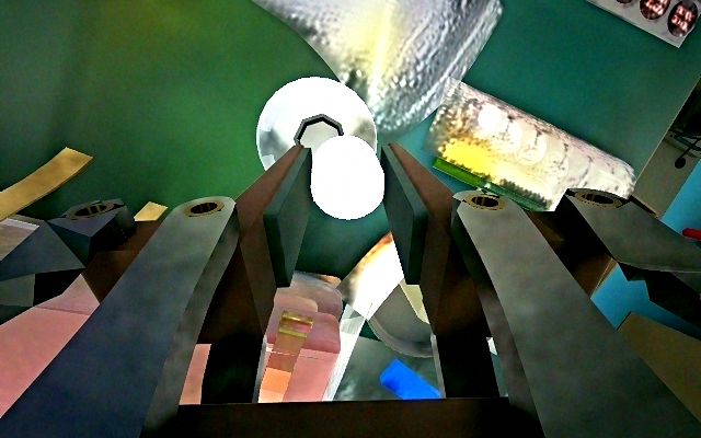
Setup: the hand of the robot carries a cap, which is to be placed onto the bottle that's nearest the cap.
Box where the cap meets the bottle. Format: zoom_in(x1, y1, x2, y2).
zoom_in(230, 60, 420, 250)
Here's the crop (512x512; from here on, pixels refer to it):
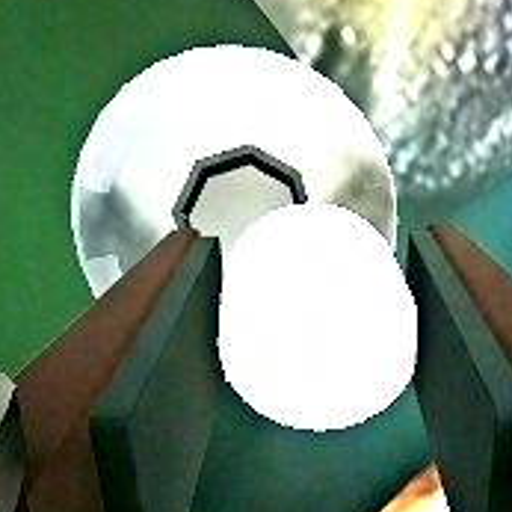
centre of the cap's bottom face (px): (311, 293)
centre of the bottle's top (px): (243, 220)
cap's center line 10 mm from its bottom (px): (312, 318)
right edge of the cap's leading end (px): (401, 295)
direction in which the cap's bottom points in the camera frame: [-0.03, -0.52, 0.85]
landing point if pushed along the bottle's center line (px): (308, 291)
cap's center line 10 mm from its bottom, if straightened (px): (317, 296)
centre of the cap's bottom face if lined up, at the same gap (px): (243, 216)
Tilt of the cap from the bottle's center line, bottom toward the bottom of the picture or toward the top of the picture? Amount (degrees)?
19° up
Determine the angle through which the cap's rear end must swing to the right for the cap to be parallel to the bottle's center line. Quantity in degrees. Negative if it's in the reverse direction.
4
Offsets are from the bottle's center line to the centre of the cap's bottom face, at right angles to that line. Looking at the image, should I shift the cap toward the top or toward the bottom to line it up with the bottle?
Shift it toward the top of the image.
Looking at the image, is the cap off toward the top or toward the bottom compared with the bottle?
It's off toward the bottom of the image.
